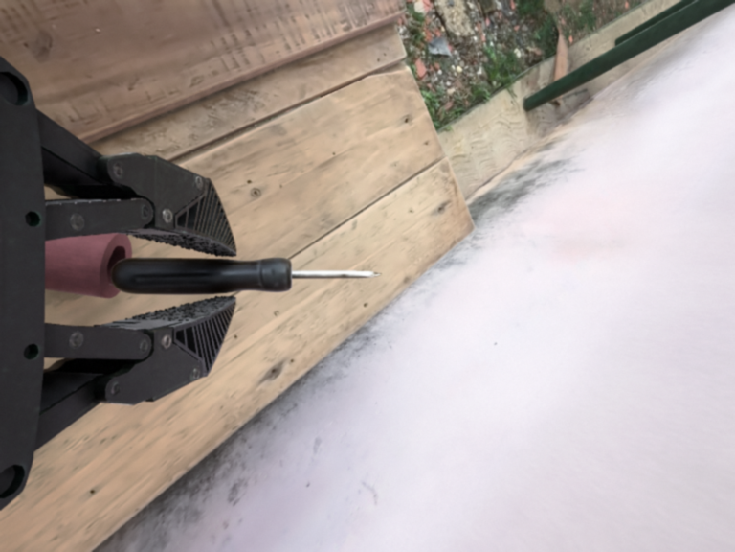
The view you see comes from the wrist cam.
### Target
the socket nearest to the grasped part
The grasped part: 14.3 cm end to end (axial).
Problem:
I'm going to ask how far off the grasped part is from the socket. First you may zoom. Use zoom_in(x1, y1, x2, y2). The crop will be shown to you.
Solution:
zoom_in(20, 180, 230, 390)
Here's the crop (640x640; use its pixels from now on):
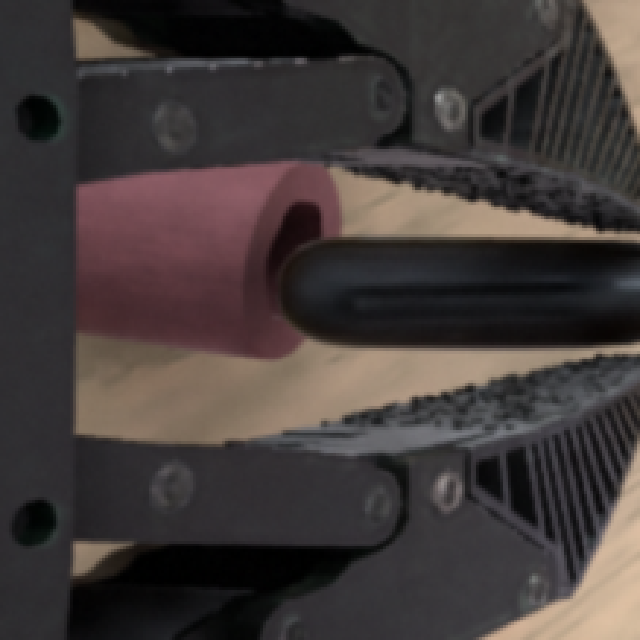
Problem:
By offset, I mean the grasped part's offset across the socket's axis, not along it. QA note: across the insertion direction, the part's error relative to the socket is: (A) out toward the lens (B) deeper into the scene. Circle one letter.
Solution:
A
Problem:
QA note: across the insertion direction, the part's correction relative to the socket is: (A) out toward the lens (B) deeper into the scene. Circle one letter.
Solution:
B
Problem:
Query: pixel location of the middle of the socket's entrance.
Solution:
(296, 260)
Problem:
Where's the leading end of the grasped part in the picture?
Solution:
(283, 290)
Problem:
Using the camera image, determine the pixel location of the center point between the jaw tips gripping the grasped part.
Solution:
(625, 292)
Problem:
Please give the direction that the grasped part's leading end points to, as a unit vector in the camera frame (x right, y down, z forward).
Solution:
[-0.98, 0.00, -0.18]
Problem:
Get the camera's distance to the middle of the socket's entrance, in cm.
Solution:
24.0 cm
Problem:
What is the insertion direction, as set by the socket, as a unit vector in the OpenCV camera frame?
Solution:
[-0.96, -0.17, -0.21]
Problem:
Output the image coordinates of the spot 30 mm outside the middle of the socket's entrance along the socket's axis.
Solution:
(478, 289)
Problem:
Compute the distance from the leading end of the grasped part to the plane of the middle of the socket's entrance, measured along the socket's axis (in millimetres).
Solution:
2.8 mm
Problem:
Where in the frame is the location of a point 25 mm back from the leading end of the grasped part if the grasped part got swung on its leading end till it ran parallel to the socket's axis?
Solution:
(443, 315)
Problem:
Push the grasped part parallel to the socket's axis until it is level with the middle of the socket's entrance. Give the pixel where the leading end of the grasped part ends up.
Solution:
(264, 287)
